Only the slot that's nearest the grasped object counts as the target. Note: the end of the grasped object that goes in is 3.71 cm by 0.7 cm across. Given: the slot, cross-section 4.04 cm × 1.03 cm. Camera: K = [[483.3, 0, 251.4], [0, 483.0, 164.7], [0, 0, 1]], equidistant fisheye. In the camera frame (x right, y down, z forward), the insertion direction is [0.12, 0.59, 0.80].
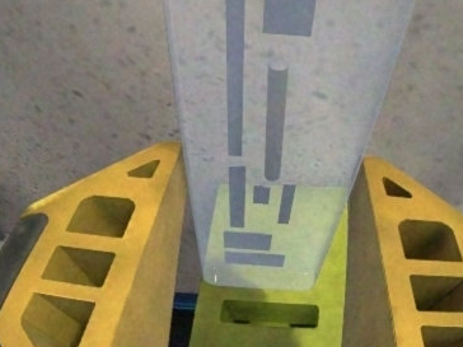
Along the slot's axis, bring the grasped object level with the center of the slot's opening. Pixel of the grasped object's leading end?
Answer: (268, 314)
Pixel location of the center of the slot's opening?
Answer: (269, 314)
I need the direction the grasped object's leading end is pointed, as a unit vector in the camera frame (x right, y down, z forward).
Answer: [-0.02, 0.57, 0.82]
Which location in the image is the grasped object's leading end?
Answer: (258, 280)
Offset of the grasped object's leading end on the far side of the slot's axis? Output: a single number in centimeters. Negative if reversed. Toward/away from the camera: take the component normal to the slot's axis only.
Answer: -0.02
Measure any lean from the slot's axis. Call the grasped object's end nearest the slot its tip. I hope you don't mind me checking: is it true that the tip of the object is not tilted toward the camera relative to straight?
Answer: Yes
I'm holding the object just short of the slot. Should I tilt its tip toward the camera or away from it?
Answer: Toward the camera.
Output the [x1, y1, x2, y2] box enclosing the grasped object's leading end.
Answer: [208, 267, 308, 292]
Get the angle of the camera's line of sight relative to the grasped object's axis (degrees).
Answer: 21.2 degrees
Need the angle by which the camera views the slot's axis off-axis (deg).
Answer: 19.4 degrees
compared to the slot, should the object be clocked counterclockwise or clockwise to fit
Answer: clockwise
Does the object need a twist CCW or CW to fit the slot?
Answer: It needs a 2.8° twist CW.
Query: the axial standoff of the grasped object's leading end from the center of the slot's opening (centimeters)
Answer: 3.67 cm
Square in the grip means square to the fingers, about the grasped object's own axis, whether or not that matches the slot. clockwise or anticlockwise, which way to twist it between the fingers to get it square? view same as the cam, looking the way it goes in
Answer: clockwise
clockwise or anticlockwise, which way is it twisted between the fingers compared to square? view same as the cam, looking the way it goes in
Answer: anticlockwise
